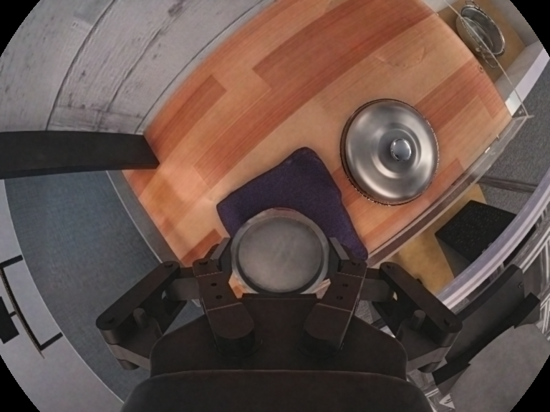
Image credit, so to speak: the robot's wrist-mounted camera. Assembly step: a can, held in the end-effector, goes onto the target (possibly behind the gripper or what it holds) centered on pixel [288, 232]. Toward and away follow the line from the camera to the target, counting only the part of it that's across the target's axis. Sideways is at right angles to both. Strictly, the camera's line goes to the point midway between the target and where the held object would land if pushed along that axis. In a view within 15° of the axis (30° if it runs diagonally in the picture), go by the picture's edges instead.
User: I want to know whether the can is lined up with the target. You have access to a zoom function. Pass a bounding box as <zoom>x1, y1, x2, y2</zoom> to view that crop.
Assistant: <zoom>180, 60, 450, 330</zoom>
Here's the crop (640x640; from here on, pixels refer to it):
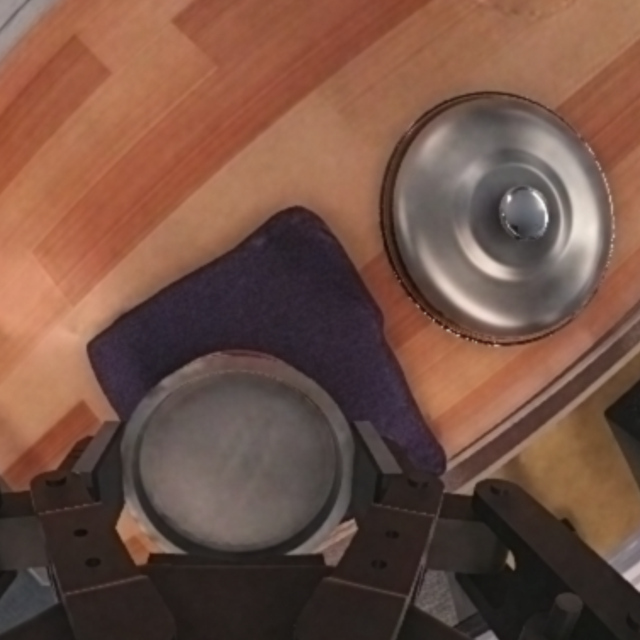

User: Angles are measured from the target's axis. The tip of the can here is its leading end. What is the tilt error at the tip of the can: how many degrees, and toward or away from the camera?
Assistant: 7° away from the camera

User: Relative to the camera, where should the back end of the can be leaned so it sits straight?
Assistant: Away from the camera

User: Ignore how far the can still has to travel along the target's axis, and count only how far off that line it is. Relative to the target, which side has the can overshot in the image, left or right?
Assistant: Left

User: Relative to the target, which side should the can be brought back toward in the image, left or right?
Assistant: Right

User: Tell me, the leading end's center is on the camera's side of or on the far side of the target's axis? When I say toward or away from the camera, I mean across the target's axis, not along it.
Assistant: Far side

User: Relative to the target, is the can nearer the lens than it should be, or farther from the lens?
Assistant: Farther

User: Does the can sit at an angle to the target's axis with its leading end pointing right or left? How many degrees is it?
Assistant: Left, 8°

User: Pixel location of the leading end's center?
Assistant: (237, 439)

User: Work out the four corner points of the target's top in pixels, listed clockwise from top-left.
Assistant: (71, 334), (316, 194), (453, 480), (210, 573)

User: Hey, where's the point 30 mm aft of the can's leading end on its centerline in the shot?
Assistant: (236, 474)

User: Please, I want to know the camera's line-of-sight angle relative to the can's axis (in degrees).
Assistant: 19°

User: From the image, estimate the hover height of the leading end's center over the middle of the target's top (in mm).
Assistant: 9.9 mm

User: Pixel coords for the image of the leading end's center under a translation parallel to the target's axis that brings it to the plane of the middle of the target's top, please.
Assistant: (243, 429)

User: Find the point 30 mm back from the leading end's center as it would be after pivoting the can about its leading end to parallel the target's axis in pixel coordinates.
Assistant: (216, 477)
